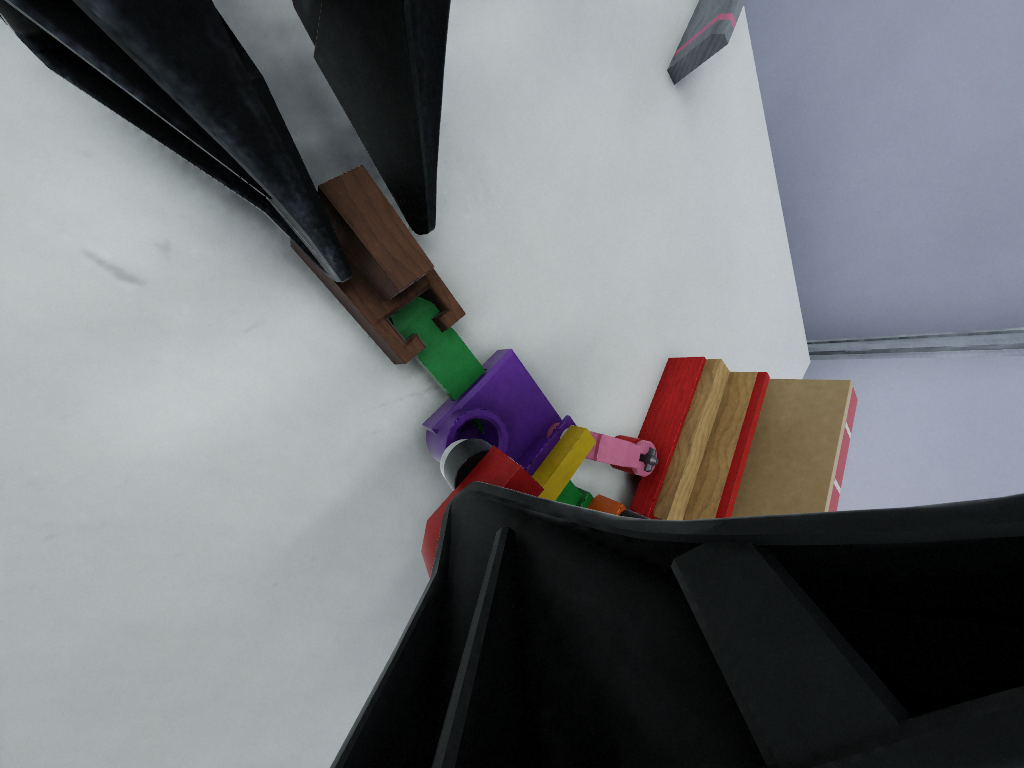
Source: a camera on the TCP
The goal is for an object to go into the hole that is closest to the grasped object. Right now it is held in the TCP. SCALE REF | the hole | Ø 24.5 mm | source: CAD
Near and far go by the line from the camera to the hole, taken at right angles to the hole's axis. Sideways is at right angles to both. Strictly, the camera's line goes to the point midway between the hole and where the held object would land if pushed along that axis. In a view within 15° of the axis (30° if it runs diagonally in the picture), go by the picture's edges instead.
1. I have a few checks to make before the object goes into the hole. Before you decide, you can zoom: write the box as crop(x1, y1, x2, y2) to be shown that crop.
crop(360, 380, 540, 560)
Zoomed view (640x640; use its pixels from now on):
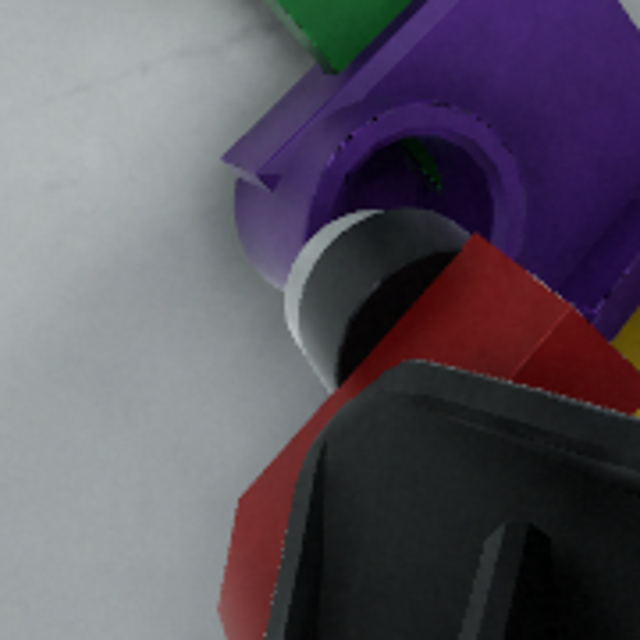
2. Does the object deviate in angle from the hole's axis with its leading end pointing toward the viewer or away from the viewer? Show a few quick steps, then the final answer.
Leading end at [361, 284]
20 mm back along its center line: [415, 344]
If it were straight, that would be at [435, 325]
The difference has a component of 8.9 px toward the viewer
At about 7.39 px/mm, that's 8.9 / 7.39 = 1.2 mm
Its back end leans asin(1.2 / 20) = 3° that way, so its leading end points away from the viewer
Answer: Away
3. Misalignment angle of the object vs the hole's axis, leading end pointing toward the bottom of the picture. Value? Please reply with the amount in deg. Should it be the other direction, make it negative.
-8
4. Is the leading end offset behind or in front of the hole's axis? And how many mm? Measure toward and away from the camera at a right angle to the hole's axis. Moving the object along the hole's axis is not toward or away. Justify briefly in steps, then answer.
Leading end at [361, 284], hole at [422, 226]
Gap along the axis ≈ 3.6 mm
Pushed straight in, it lands at [350, 278]
Its miss has a component of 42.2 px toward the viewer
Scale that way ≈ 6.5 px/mm
Offset = 42.2 / 6.5 = 6.5 mm
Answer: 6.5 mm in front
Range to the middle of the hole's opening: 15.8 cm
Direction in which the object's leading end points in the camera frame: [-0.44, -0.13, 0.89]
